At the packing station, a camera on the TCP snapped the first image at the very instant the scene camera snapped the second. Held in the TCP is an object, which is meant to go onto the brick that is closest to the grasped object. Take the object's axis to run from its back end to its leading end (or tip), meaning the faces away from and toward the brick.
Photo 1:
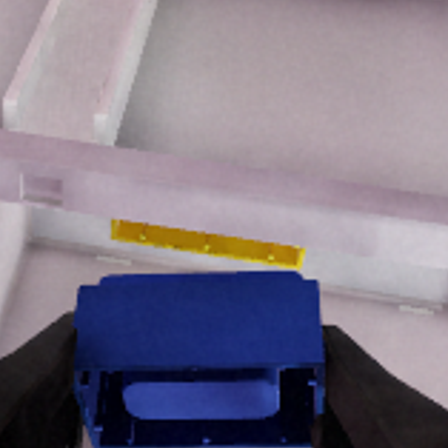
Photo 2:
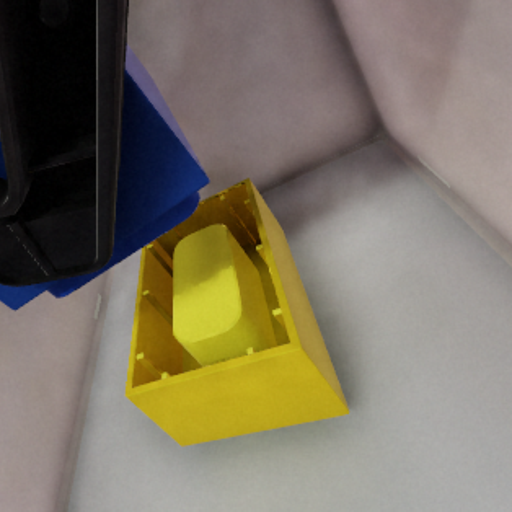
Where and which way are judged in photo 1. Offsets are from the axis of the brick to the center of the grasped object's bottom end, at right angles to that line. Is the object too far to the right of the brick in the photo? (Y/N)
Y
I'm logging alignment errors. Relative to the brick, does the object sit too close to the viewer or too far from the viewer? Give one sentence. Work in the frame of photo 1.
It sits too far from the viewer.
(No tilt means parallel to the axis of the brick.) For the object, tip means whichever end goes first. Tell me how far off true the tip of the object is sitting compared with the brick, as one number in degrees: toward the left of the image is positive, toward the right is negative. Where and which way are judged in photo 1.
5°
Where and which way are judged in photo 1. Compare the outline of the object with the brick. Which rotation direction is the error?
Counterclockwise
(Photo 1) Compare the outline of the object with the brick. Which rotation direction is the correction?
Clockwise
